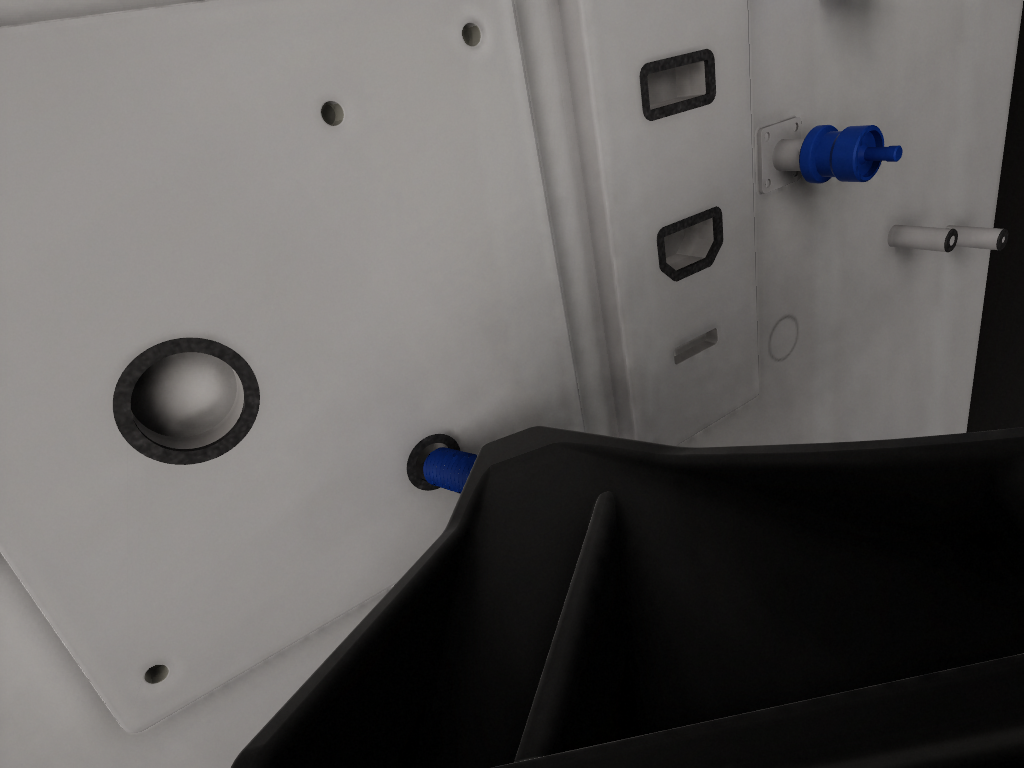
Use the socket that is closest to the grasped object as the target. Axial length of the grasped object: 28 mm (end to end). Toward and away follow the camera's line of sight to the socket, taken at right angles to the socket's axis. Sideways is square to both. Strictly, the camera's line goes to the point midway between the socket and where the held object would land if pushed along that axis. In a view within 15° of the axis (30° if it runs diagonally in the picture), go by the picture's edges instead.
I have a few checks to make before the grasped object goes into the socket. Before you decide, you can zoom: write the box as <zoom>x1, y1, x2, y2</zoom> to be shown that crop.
<zoom>390, 410, 490, 510</zoom>
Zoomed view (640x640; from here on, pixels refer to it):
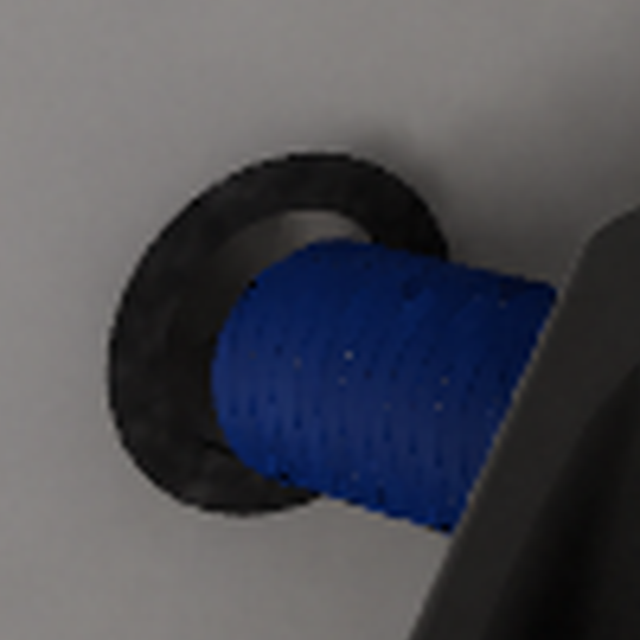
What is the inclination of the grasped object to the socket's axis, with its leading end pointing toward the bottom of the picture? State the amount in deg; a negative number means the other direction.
13
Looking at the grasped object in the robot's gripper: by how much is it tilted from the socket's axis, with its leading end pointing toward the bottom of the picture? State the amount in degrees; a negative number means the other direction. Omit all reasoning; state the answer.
13
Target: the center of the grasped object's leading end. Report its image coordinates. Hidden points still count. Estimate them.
[317, 360]
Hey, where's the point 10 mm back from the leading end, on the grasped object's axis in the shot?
[496, 409]
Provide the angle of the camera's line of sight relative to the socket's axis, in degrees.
36
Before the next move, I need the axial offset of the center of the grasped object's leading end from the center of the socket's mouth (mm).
2
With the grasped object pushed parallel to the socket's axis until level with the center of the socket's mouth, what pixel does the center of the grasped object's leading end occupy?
[284, 333]
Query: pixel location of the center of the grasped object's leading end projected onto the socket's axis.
[318, 363]
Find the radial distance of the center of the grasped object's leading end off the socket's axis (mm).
0
